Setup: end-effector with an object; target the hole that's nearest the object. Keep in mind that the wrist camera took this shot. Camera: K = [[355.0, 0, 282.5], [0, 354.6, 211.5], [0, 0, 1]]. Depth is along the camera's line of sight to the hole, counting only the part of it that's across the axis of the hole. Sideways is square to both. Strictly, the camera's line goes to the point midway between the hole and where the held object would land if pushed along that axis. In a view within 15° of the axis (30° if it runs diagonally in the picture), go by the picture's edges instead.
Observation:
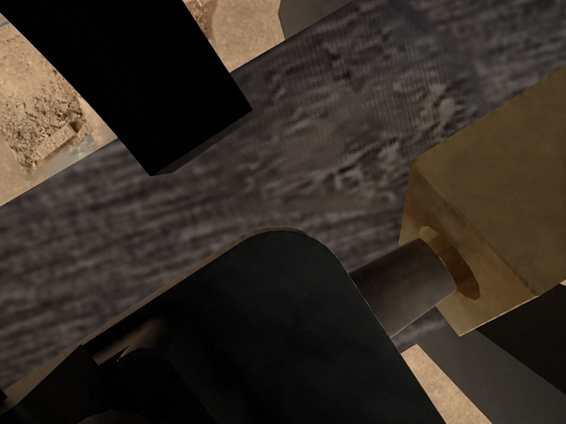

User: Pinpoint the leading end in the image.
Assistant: (441, 259)
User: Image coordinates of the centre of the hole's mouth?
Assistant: (447, 262)
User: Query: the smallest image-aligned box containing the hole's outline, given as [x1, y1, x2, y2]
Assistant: [419, 226, 480, 300]
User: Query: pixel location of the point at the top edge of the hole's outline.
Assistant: (420, 227)
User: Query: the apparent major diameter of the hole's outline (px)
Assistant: 92 px
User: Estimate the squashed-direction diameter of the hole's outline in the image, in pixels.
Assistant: 27 px
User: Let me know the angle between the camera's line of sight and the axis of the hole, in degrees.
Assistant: 72°
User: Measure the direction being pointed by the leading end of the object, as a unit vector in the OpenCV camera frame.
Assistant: [0.83, -0.55, -0.09]
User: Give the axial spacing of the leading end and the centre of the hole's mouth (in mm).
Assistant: 3 mm
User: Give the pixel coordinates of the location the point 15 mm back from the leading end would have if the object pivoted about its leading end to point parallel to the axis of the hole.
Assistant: (397, 286)
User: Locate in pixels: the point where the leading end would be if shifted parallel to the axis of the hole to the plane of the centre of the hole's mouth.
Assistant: (450, 253)
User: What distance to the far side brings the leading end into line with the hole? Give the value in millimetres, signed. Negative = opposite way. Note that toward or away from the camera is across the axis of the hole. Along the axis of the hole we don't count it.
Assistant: 7
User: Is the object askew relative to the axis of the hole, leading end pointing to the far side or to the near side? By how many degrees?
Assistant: near side, 6°
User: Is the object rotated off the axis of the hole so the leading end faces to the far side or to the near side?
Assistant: near side
